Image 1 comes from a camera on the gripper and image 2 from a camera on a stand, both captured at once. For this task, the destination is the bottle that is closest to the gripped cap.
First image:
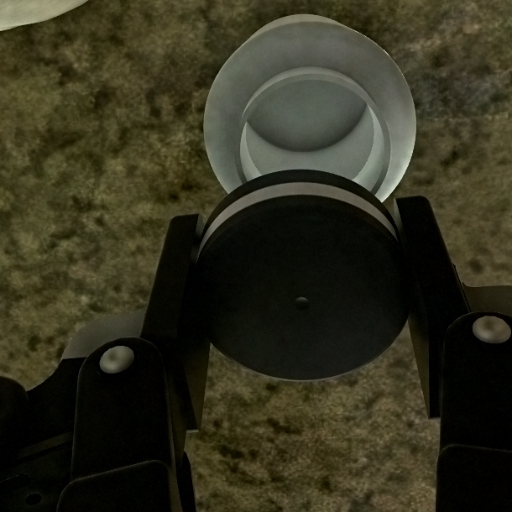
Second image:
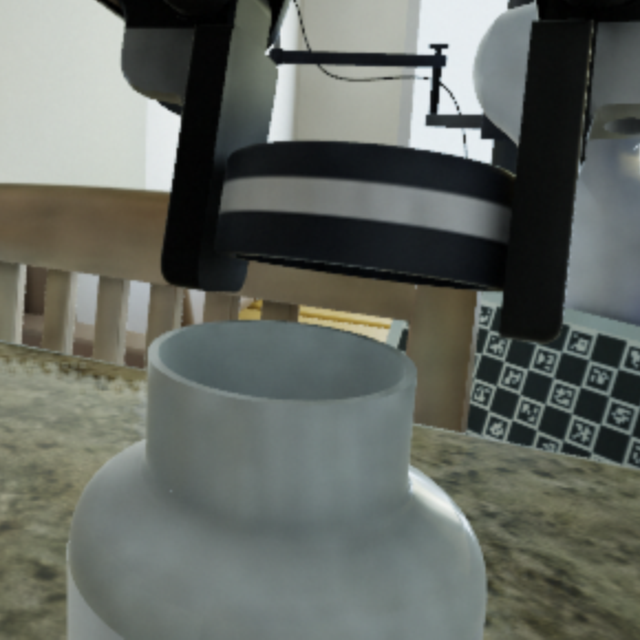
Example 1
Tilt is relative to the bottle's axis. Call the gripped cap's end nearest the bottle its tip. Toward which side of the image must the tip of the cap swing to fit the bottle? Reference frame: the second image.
Right

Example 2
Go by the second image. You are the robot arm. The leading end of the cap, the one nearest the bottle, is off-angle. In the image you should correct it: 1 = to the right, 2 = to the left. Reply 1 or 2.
1

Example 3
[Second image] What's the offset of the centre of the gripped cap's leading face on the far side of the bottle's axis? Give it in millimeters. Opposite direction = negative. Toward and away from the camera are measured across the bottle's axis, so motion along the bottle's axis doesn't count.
17.5

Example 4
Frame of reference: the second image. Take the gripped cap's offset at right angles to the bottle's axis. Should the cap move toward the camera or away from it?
toward

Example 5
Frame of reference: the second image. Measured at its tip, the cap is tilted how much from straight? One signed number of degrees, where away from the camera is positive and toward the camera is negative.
-13°

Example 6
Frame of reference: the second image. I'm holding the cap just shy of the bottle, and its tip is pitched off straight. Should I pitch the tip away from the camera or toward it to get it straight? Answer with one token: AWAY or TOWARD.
AWAY
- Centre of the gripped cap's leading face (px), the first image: (299, 255)
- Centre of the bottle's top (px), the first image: (311, 151)
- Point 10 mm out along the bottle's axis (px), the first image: (313, 163)
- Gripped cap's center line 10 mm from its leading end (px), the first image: (300, 288)
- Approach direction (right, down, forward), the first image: [0.06, -0.22, 0.98]
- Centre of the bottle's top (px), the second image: (279, 354)
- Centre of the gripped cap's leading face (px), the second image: (355, 272)
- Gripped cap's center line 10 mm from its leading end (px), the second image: (365, 201)
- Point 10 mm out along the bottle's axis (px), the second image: (283, 273)
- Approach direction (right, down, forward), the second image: [-0.02, 0.99, 0.17]
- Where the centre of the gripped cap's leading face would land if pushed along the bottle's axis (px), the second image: (352, 323)
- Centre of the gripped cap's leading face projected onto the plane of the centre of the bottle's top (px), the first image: (299, 242)
